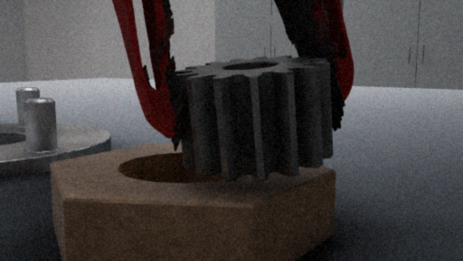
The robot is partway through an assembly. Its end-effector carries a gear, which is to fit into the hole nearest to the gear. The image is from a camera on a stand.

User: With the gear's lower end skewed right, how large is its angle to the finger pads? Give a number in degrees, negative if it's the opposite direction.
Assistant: 0

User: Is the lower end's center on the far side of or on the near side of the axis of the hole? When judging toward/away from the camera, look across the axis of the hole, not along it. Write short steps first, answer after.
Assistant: Lower end at (257, 155), hole at (188, 165)
Gap along the axis ≈ 5.5 mm
Pushed straight in, it lands at (257, 174)
Its miss has a component of 9.3 px to the near side
Scale that way ≈ 0.76 px/mm
Offset = 9.3 / 0.76 = 12.2 mm
Final answer: Near side

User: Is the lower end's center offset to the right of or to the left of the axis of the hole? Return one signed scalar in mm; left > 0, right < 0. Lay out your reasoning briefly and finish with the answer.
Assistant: Lower end at (257, 155), hole at (188, 165)
Gap along the axis ≈ 5.5 mm
Pushed straight in, it lands at (257, 174)
Its miss has a component of 68.5 px right
Scale that way ≈ 3.36 px/mm
Offset = 68.5 / 3.36 = 20.4 mm
Final answer: -20.4

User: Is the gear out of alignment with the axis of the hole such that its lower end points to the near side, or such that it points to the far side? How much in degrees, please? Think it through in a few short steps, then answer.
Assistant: If it were straight, the gear would be seen about 79° from end-on
It's seen about 73° from end-on
Its upper end leans 79 - 73 = 6° to the near side, so its lower end points to the far side
Final answer: Far side, 6°
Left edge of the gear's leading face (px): (182, 162)
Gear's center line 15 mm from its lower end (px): (253, 103)
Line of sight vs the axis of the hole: 77°
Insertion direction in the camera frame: [0.00, 0.99, 0.15]
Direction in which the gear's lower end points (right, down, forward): [0.09, 0.97, 0.25]
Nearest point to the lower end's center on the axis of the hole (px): (188, 147)
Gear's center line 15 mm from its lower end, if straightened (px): (257, 103)
